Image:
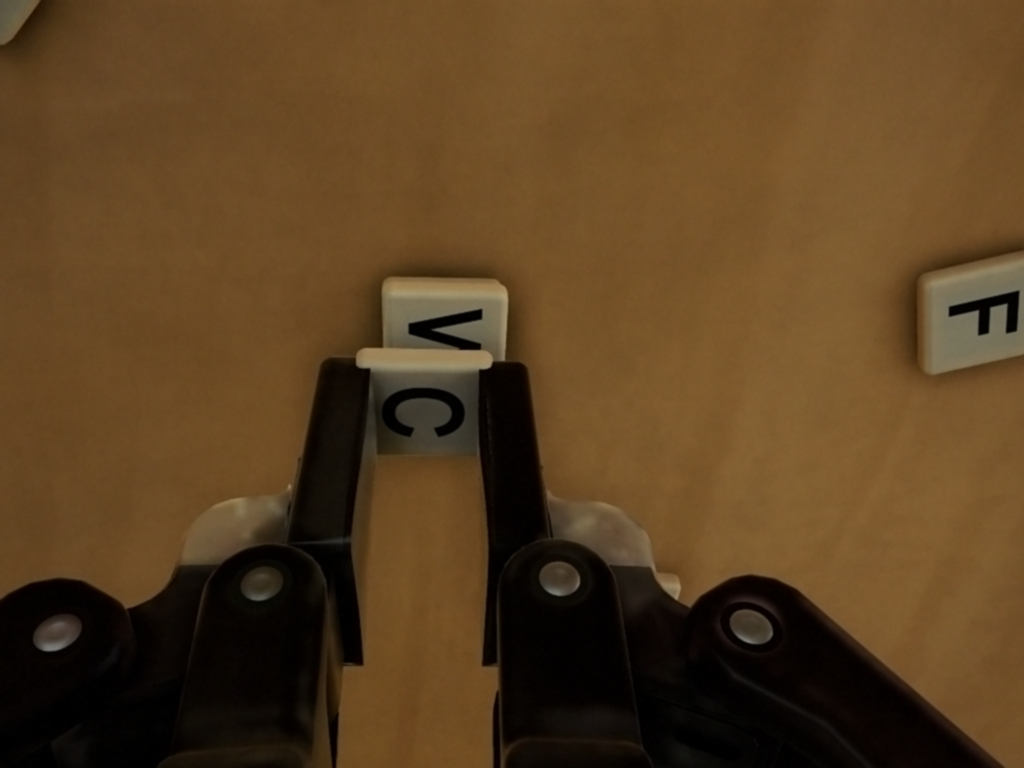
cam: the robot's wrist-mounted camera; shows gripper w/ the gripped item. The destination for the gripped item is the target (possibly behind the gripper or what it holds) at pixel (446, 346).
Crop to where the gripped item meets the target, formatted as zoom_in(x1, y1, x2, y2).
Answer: zoom_in(250, 240, 510, 500)
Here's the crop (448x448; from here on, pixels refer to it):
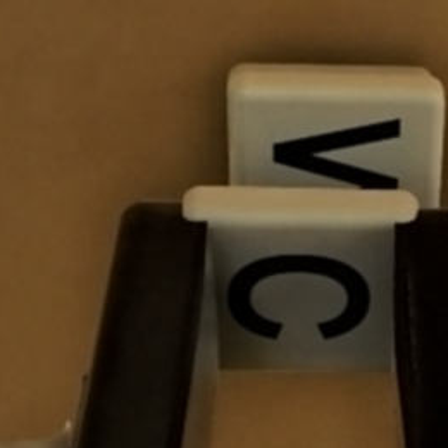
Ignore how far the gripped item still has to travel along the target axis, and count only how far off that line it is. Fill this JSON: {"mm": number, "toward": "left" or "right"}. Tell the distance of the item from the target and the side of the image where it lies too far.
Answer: {"mm": 3.1, "toward": "left"}
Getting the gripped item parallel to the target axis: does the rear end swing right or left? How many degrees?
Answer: left, 0.5°
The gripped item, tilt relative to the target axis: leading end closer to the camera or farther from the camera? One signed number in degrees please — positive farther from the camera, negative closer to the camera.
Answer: -10.7
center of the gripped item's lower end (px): (300, 265)
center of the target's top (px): (337, 183)
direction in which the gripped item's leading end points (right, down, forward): [-0.05, -0.70, 0.71]
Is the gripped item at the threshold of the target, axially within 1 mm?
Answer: no
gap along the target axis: 13.4 mm
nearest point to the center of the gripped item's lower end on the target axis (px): (337, 267)
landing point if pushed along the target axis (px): (303, 181)
